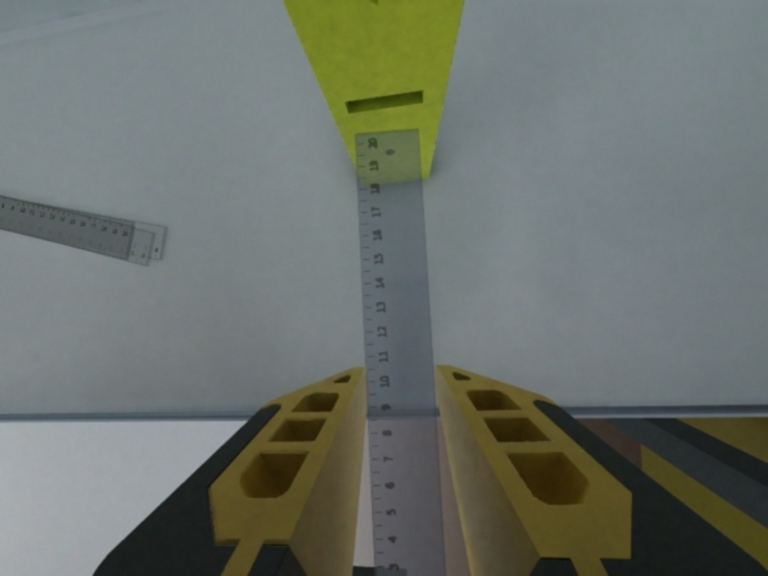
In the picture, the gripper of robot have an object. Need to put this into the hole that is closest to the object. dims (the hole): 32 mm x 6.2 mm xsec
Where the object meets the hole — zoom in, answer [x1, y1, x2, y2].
[210, 10, 550, 350]
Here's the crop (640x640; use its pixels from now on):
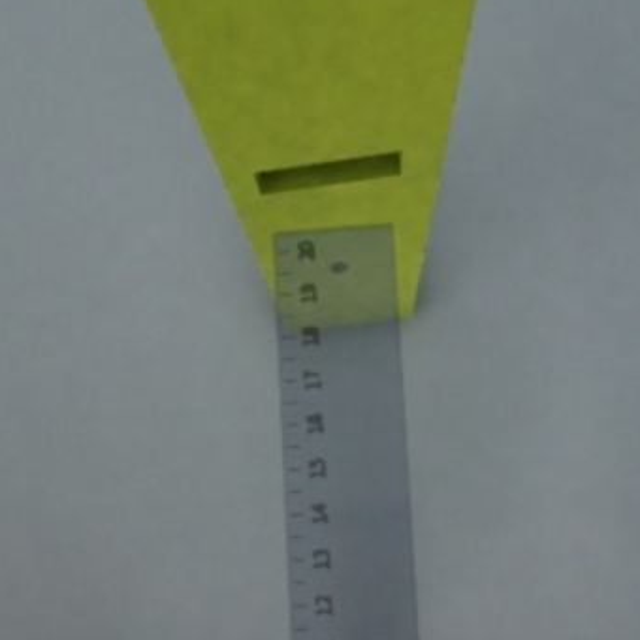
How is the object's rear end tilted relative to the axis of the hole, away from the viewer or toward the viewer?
toward
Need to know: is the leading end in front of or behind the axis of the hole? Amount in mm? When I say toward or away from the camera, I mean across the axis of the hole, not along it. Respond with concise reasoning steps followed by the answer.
Leading end at (332, 230), hole at (328, 174)
Gap along the axis ≈ 9.2 mm
Pushed straight in, it lands at (330, 190)
Its miss has a component of 16.4 px away from the viewer
Scale that way ≈ 3.59 px/mm
Offset = 16.4 / 3.59 = 4.6 mm
=> behind, 4.6 mm
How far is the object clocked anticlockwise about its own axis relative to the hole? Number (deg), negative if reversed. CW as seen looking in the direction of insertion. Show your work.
Across its leading end, its midline runs from (273, 235) to (392, 225)
Matched to the hole, that would run from (273, 237) to (392, 222)
So it's rolled about 3° clockwise
=> -3
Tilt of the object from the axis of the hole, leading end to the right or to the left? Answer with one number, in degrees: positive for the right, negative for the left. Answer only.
0
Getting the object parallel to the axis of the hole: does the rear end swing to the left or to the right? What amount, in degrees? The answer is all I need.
0 degrees
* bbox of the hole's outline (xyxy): [253, 150, 403, 195]
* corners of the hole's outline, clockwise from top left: (253, 172), (403, 150), (401, 175), (260, 195)
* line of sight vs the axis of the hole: 50 degrees
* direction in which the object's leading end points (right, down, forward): [-0.05, -1.00, 0.06]
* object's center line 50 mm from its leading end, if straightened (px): (346, 447)
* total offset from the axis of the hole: 4.6 mm
